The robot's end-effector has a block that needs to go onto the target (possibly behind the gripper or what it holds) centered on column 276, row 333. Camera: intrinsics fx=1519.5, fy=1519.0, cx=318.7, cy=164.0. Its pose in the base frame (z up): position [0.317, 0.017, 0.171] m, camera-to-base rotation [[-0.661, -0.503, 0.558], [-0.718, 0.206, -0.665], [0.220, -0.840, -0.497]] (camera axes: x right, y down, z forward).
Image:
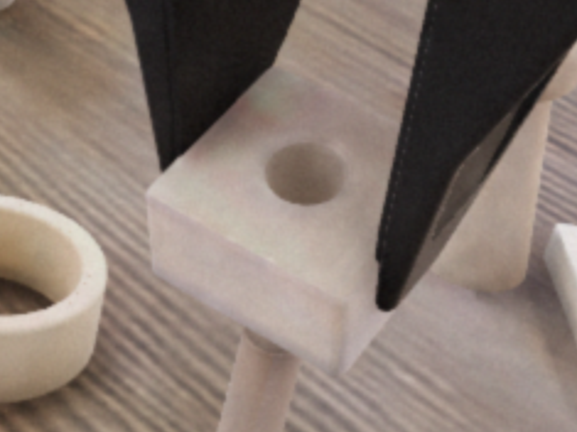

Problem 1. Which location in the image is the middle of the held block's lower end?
x=303, y=252
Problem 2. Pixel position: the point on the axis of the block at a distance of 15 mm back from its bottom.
x=304, y=176
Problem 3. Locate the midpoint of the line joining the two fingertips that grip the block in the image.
x=293, y=219
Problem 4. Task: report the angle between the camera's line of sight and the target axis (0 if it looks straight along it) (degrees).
54°
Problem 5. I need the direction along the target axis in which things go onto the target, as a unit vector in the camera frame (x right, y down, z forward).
[-0.22, 0.84, 0.50]
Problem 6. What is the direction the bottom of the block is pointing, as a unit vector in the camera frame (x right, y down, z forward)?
[-0.02, 0.67, 0.74]
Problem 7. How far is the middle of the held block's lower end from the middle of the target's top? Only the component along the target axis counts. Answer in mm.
11.4 mm
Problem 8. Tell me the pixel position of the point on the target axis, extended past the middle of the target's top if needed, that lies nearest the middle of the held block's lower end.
x=294, y=264
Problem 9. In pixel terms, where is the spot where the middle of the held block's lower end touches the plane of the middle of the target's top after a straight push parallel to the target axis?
x=284, y=321
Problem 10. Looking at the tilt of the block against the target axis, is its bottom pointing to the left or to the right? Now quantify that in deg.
Right, 9°
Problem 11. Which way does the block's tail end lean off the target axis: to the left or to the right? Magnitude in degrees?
Left, 9°
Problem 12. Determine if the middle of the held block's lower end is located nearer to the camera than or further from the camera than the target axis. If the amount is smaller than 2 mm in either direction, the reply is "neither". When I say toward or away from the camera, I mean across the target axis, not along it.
Further
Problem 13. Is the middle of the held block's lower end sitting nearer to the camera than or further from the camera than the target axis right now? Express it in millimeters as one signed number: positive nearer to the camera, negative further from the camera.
-3.2
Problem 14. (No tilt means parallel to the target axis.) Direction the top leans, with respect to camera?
Toward the camera.
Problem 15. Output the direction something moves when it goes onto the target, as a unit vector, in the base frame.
[0.00, 0.00, -1.00]
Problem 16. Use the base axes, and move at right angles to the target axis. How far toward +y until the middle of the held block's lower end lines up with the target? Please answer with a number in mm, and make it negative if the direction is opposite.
+2.9
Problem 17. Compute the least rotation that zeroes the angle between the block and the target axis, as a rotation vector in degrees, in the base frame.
[20, 5, 0]
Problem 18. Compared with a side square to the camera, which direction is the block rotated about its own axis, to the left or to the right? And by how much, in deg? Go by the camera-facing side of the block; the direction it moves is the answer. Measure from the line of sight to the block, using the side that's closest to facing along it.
Left, 33°
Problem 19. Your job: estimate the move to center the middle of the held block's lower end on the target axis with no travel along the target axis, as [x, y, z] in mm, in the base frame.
[-1.5, 2.9, 0.0]
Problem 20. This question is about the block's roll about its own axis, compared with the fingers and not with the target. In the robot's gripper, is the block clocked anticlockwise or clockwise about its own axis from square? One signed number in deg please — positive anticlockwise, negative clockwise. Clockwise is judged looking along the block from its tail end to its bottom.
0
